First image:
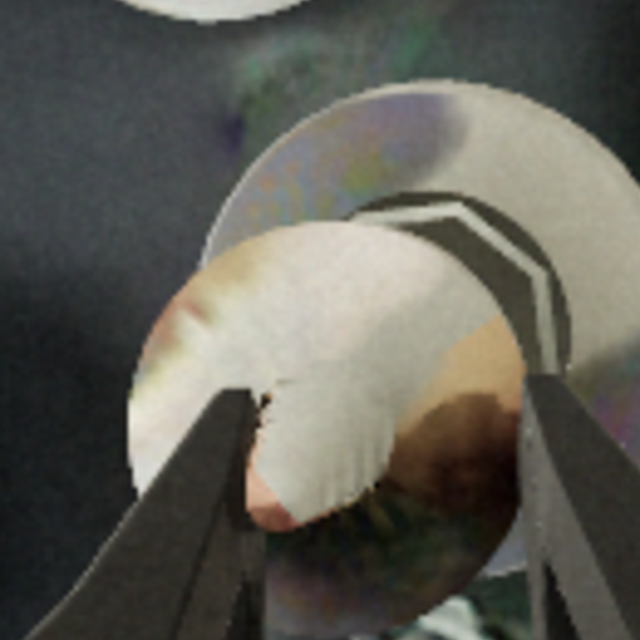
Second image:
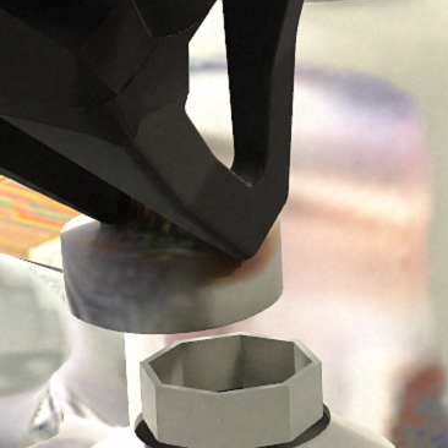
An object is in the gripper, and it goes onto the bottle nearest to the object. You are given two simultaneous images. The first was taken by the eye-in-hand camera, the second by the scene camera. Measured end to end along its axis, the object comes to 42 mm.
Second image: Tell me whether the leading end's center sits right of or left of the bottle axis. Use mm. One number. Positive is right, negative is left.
-8.9

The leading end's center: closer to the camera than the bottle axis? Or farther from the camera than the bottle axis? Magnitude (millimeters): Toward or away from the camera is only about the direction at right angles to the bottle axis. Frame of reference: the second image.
0.1 mm closer

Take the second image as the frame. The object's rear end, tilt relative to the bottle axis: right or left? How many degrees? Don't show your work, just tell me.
0.7° left

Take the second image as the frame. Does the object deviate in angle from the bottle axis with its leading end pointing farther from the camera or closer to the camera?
Farther

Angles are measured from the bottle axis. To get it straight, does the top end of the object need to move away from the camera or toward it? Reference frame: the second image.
Away
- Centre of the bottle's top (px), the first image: (420, 341)
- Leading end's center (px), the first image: (344, 405)
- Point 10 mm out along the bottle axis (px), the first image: (414, 348)
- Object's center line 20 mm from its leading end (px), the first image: (318, 441)
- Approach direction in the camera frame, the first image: [0.08, 0.12, 0.99]
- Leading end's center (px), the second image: (175, 297)
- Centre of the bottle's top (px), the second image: (230, 361)
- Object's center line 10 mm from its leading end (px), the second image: (171, 242)
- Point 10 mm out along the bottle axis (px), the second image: (227, 307)
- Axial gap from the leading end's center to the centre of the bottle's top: 12.3 mm
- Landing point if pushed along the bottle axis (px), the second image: (178, 364)
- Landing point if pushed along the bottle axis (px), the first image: (357, 391)
